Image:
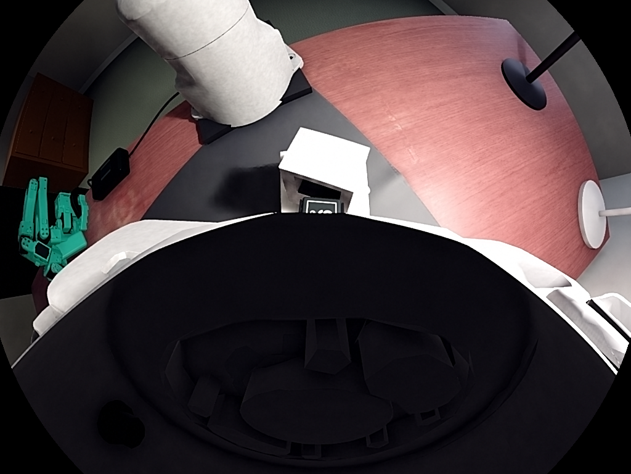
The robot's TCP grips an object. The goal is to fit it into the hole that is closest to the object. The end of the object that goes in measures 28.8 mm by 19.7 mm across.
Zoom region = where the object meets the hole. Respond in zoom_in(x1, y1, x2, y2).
zoom_in(280, 130, 400, 250)
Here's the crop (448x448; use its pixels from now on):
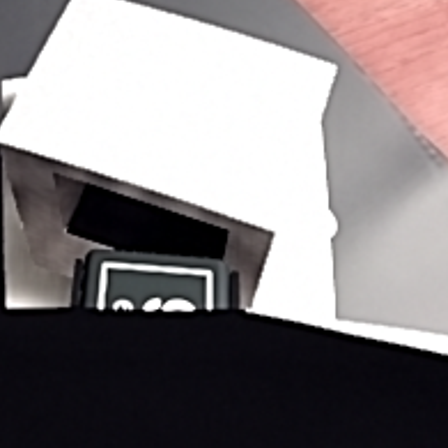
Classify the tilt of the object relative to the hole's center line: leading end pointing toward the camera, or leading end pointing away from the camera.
away
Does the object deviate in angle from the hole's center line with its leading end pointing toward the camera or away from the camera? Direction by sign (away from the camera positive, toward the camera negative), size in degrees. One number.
18
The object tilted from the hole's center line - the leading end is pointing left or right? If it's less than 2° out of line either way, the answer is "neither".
left
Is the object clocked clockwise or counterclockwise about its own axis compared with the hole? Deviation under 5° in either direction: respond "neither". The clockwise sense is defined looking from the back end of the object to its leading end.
neither
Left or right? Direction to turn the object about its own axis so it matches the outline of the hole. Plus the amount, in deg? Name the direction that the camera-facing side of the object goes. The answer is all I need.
1° left
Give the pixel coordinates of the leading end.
(154, 279)
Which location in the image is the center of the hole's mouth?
(139, 230)
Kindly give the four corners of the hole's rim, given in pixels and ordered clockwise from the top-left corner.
(52, 172), (229, 230), (217, 284), (64, 232)
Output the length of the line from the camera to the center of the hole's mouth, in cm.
16.2 cm
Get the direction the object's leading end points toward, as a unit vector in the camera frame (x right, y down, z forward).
[0.05, -0.87, 0.50]
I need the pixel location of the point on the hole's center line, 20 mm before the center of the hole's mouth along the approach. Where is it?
(100, 323)
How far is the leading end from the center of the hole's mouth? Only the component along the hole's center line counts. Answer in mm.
8 mm
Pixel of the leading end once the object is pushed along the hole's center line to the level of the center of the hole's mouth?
(168, 244)
